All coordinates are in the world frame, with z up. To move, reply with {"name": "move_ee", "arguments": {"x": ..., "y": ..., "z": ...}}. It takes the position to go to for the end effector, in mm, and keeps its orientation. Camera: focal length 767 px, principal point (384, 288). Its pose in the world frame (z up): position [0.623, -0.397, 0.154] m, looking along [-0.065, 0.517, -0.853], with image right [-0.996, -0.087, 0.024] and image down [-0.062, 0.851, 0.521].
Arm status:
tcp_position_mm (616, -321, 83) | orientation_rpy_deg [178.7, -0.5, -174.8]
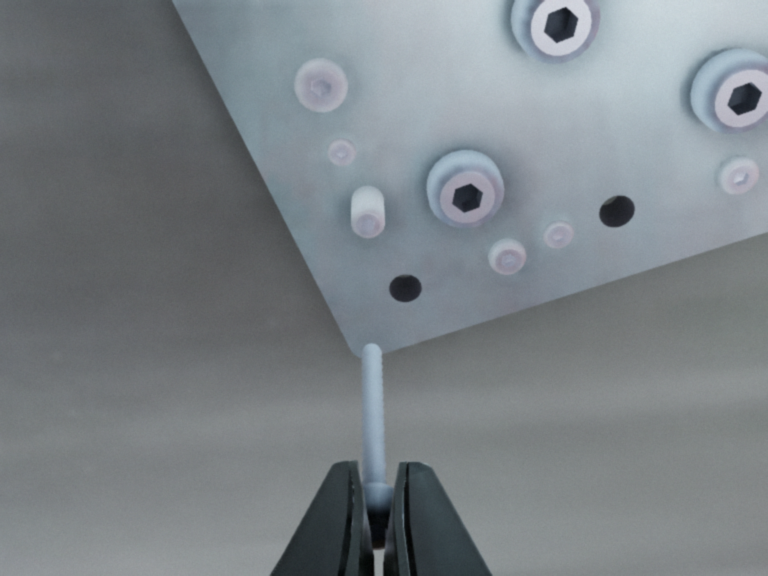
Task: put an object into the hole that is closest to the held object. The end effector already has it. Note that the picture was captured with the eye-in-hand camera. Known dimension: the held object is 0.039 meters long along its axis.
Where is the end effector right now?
(616, -321, 83)

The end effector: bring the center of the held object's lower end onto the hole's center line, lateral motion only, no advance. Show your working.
Now at (616, -321, 83)
Move by (-6, -4, 0)
x: 616 - 6 = 610
y: -321 - 4 = -325
z: 83 + 0 = 83
Final answer: {"name": "move_ee", "arguments": {"x": 610, "y": -325, "z": 83}}

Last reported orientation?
[178.7, -0.5, -174.8]
